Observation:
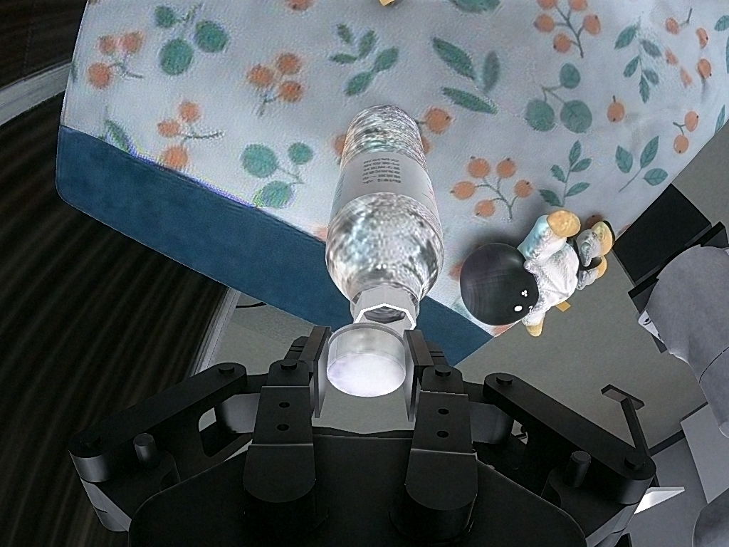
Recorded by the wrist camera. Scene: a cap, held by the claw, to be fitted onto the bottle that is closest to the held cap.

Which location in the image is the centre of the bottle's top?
x=384, y=325

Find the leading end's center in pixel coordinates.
x=366, y=348

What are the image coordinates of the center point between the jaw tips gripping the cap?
x=366, y=355

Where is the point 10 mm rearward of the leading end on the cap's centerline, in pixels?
x=366, y=368

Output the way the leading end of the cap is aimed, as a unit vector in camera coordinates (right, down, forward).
[0.03, -0.64, 0.77]

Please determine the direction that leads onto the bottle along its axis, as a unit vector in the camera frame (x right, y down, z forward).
[0.04, -0.66, 0.75]

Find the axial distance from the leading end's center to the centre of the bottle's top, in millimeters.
10.2

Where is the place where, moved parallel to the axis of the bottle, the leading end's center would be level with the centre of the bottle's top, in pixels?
x=367, y=329

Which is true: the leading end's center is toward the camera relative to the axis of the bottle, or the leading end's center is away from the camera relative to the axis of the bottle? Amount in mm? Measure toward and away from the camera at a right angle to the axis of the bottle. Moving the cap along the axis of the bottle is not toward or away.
2.7 mm away

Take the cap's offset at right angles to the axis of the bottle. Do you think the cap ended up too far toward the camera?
No

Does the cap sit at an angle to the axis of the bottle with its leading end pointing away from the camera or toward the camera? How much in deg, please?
1.7° away

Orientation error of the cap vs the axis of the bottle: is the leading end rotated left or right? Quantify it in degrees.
0.2° left

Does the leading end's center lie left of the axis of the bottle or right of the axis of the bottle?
left
